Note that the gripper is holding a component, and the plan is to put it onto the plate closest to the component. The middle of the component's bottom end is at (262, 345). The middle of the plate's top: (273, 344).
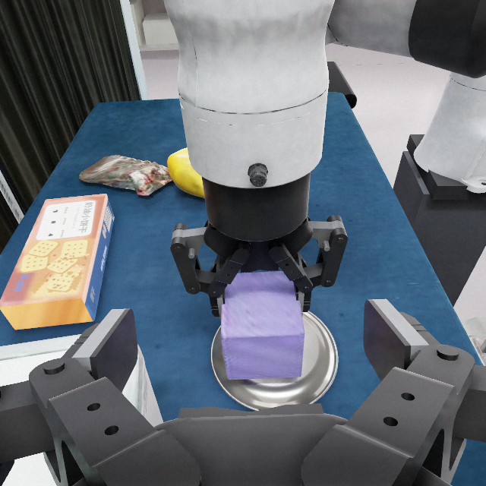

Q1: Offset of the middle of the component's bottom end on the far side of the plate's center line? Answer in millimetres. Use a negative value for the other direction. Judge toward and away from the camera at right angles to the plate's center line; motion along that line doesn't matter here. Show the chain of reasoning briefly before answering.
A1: Leading end at (262, 345), plate at (273, 344)
Gap along the axis ≈ 24.8 mm
Pushed straight on, it lands at (262, 358)
Its miss has a component of 15.1 px nearer to the camera
Scale that way ≈ 0.82 px/mm
Offset = 15.1 / 0.82 = 18.4 mm
So: -18.4
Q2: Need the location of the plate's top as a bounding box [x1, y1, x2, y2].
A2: [223, 304, 325, 391]
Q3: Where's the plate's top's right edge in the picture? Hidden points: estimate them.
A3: (325, 346)
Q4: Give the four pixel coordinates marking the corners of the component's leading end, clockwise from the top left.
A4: (228, 318), (292, 315), (301, 377), (227, 380)
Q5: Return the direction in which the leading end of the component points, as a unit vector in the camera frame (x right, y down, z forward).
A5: [0.05, 0.74, 0.67]
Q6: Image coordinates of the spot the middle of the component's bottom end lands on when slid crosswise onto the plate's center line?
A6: (274, 330)
